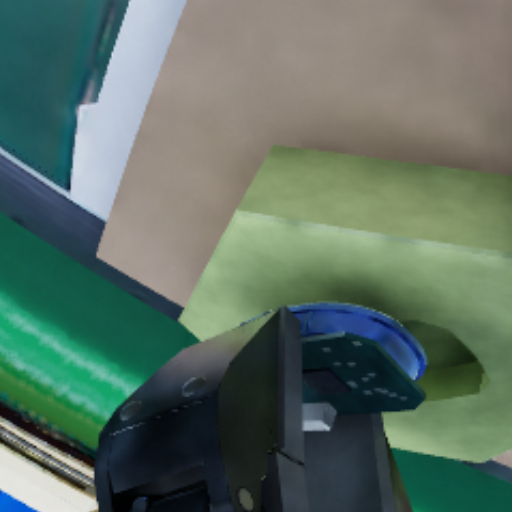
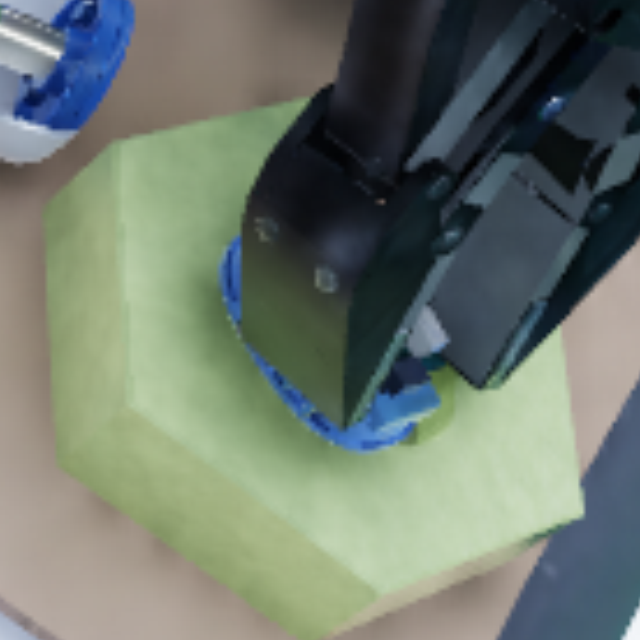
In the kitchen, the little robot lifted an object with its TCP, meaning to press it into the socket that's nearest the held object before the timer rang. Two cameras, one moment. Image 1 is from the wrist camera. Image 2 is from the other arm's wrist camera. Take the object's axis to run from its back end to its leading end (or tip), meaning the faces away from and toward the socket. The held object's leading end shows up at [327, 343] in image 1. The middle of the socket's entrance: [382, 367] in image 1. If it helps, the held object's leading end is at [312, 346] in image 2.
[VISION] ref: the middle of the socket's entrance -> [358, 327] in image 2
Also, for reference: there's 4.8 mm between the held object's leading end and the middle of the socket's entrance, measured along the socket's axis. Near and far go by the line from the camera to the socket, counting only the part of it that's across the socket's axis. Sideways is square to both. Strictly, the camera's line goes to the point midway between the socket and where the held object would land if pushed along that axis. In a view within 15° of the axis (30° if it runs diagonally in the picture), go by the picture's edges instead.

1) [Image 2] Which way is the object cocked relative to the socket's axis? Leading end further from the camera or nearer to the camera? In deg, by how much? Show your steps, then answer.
If it were straight, the object would be seen about 49° from end-on
It's seen about 49° from end-on
Its back end leans 49 - 49 = 0°
So: 0 degrees
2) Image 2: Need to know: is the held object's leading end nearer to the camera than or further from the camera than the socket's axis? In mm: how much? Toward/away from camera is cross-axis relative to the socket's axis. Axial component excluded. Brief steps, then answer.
Image 2: leading end at [312, 346], socket at [358, 327]
Image 1: leading end at [327, 343], socket at [382, 367]
Let g be the gap along the axis, d the offset away from image 2's camera, and s the offset to the right in image 2
s ≈ -2.4 mm
In image 2 it looks -7.8 mm out along the axis: 0.77 g + 0.64 d = -7.8
In image 1 it looks -13.5 mm across the axis (right is positive): 0.82 d - 0.57 s = -13.5
Solving: g = 4.9 mm, d = -18.1 mm
So: 18.1 mm nearer
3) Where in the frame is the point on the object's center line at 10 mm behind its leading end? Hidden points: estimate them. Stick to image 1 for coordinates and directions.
[314, 379]
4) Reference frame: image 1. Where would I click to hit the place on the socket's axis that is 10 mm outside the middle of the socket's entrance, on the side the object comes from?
[372, 401]
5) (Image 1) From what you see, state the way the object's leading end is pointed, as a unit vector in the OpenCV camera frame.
[0.25, -0.61, 0.75]
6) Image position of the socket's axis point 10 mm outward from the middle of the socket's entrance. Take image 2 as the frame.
[394, 300]
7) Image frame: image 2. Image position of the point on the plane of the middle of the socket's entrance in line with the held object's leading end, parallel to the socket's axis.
[295, 359]
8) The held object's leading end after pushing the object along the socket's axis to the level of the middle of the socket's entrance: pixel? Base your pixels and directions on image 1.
[333, 326]
